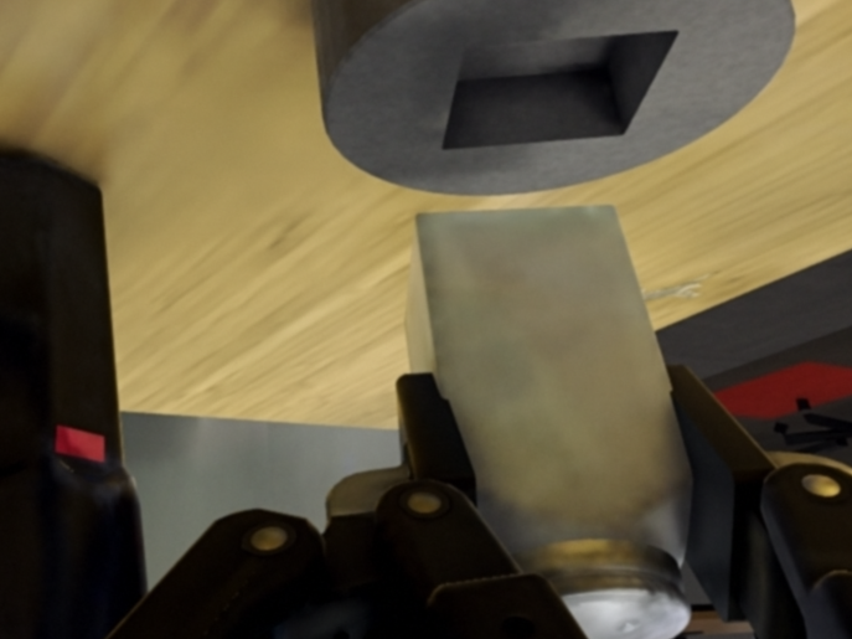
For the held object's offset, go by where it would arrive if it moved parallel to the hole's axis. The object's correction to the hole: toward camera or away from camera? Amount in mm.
Toward camera, 14.3 mm.
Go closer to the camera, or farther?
Closer.
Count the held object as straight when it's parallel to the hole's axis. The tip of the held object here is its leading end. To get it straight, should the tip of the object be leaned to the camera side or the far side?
Lean it 15° to the camera side.
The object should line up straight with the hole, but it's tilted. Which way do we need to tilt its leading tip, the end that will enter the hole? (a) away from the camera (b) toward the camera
b
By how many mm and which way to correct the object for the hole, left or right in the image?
14.4 mm right
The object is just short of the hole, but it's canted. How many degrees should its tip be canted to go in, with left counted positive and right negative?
-2°
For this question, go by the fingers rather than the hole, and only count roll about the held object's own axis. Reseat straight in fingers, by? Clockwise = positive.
-2°
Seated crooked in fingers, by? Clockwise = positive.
+2°
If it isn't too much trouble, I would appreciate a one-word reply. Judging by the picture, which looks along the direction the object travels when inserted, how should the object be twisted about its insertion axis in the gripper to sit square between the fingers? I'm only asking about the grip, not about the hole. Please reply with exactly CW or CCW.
CCW
